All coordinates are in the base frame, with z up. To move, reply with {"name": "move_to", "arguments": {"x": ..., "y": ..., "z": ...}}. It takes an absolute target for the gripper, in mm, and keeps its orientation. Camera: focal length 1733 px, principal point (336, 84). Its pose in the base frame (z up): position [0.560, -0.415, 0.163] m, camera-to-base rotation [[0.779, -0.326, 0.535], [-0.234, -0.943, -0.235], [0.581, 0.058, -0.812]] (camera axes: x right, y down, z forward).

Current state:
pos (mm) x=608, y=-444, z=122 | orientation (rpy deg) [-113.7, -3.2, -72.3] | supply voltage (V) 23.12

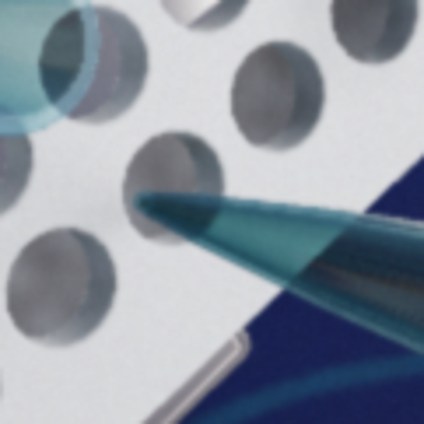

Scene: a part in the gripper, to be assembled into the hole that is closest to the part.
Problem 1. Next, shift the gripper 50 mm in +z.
{"name": "move_to", "arguments": {"x": 608, "y": -444, "z": 172}}
